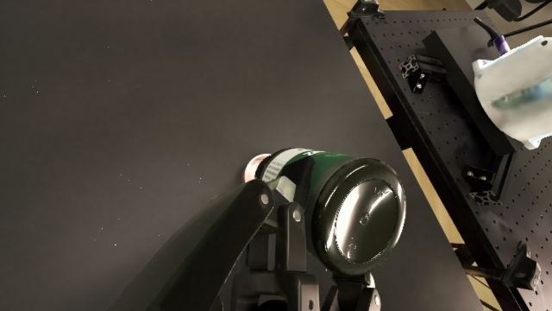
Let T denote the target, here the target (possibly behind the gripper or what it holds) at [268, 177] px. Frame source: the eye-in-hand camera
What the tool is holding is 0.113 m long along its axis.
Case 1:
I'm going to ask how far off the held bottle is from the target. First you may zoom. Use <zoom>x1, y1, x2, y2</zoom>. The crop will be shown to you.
<zoom>180, 10, 430, 260</zoom>
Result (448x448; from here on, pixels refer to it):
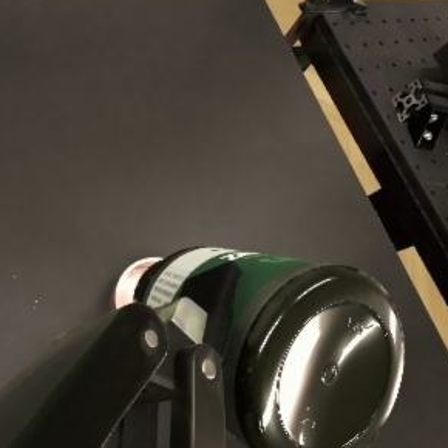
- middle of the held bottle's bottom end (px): [173, 299]
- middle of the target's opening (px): [158, 299]
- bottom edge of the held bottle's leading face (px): [165, 341]
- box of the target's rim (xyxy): [118, 260, 195, 340]
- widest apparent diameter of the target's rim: 82 px
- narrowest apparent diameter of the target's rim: 74 px
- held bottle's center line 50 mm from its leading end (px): [221, 322]
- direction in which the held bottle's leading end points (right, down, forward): [-0.42, -0.10, 0.90]
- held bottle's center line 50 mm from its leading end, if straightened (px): [212, 274]
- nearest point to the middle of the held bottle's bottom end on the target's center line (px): [169, 291]
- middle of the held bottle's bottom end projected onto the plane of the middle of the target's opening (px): [162, 306]
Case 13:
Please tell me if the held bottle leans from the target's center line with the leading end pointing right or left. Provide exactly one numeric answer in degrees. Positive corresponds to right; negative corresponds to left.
-6
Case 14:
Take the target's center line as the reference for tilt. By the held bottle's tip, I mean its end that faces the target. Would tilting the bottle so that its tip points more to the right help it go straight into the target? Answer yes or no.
yes
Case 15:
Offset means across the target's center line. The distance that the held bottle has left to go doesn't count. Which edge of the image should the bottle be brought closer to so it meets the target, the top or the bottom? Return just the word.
top
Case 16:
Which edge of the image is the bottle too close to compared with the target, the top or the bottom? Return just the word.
bottom
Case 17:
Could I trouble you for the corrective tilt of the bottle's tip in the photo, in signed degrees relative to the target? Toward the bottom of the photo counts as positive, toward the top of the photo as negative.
+24°
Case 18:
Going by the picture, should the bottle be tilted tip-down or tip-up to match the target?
tip-down
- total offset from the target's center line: 4.9 mm
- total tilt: 25 deg
